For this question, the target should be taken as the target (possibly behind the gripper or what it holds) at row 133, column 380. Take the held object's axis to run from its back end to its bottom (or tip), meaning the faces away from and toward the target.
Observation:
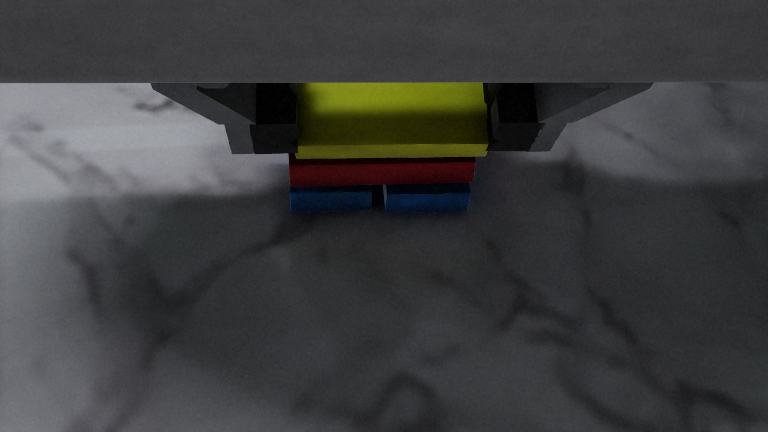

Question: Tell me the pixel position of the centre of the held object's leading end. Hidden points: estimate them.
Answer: (389, 120)

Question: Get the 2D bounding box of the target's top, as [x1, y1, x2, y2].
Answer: [286, 104, 478, 166]

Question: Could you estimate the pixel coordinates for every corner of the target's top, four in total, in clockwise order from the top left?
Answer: (286, 106), (465, 104), (478, 162), (287, 166)

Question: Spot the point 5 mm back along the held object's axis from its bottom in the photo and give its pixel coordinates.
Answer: (391, 109)

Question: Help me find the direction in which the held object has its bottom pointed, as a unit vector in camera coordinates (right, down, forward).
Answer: [-0.07, 0.36, 0.93]

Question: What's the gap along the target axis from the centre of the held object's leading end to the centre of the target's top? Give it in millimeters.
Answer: 5.0 mm

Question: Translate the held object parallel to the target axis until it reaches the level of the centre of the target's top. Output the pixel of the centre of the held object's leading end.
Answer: (388, 135)

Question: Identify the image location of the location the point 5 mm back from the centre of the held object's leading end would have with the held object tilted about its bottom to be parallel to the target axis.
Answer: (390, 103)

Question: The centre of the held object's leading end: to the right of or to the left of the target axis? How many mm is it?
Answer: Right, 1.8 mm

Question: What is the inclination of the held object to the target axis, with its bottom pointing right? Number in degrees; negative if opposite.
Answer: -2

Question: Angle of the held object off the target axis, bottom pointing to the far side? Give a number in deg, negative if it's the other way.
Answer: +19

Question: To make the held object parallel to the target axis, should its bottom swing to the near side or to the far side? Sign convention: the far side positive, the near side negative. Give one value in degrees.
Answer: -19

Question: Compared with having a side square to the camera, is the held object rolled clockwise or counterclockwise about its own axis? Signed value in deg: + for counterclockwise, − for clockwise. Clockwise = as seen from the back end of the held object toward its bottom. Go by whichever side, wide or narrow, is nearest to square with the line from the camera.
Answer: +11
